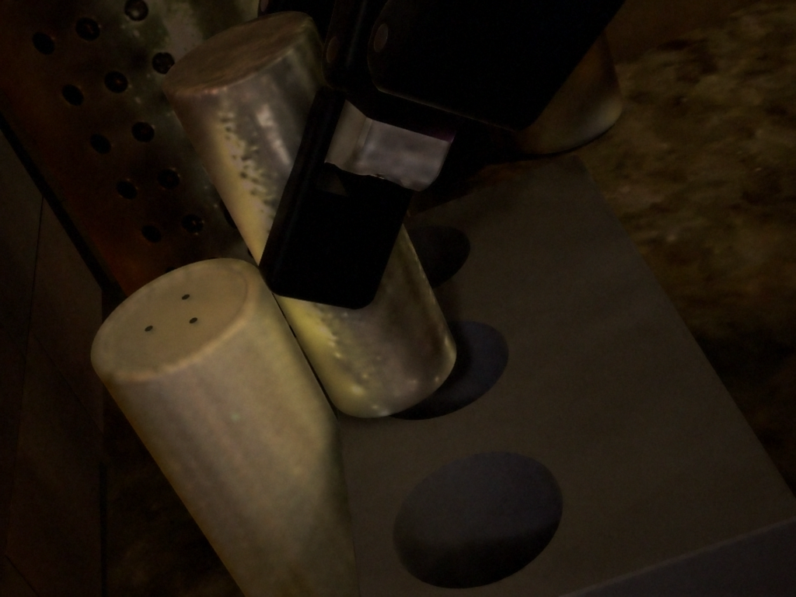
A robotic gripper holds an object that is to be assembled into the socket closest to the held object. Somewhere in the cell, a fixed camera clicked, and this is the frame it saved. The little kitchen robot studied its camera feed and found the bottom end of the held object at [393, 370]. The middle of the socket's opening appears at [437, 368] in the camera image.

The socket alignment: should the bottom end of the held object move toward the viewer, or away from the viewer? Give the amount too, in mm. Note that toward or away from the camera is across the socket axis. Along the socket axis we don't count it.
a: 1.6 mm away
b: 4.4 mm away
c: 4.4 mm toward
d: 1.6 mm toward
c
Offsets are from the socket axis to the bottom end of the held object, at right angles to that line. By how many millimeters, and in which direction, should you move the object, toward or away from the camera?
4.4 mm toward the camera
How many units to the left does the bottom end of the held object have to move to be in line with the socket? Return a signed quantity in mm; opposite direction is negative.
-9.0
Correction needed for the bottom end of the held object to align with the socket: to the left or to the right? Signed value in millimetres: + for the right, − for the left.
9.0
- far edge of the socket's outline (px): [419, 330]
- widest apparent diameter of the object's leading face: 136 px
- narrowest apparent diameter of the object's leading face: 80 px
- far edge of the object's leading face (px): [378, 335]
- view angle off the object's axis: 54°
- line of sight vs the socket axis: 53°
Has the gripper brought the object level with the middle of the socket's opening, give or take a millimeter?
yes
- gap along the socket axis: 0.8 mm
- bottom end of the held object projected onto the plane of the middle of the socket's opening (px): [394, 373]
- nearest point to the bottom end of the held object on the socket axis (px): [436, 365]
